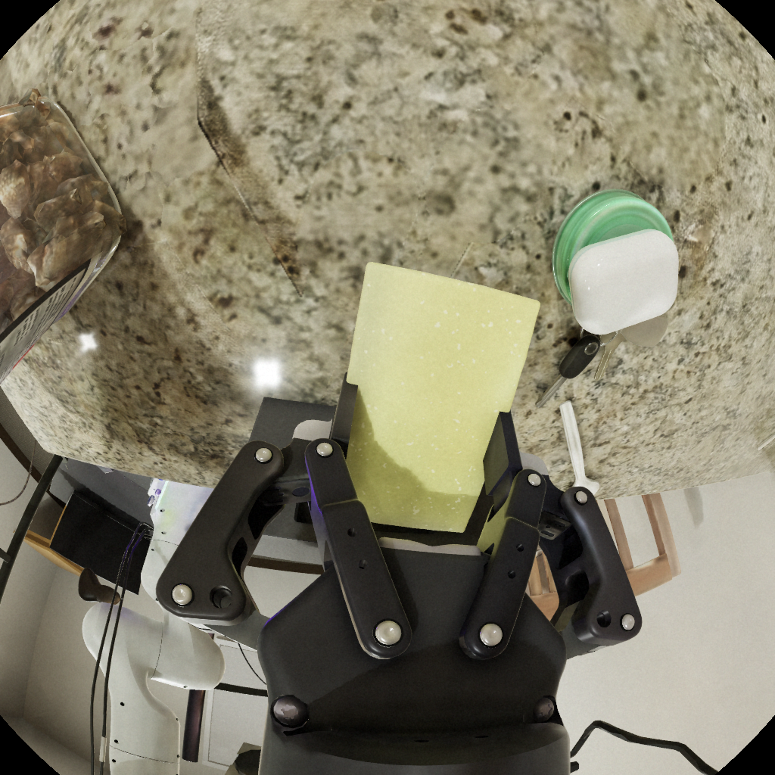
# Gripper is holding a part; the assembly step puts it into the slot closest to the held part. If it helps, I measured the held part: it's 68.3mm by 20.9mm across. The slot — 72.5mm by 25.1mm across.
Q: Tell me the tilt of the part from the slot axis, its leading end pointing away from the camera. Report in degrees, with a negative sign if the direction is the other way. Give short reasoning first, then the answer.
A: If it were straight, the part would be seen about 29° from end-on
It's seen about 51° from end-on
Its rear end leans 51 - 29 = 22° further from the camera, so its leading end points nearer to the camera
Answer: -22

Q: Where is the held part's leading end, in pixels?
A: (396, 514)

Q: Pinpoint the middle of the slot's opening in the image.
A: (367, 508)

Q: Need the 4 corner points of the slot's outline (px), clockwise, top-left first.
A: (300, 479), (433, 493), (437, 534), (293, 521)

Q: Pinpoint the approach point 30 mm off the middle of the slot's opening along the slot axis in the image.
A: (375, 477)

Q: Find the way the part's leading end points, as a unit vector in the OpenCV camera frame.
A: [-0.19, 0.93, 0.33]

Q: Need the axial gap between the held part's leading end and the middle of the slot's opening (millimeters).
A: 4.1 mm

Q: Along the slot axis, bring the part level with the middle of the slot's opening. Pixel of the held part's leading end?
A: (395, 517)

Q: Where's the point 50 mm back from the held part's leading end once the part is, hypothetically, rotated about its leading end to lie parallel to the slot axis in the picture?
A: (421, 456)
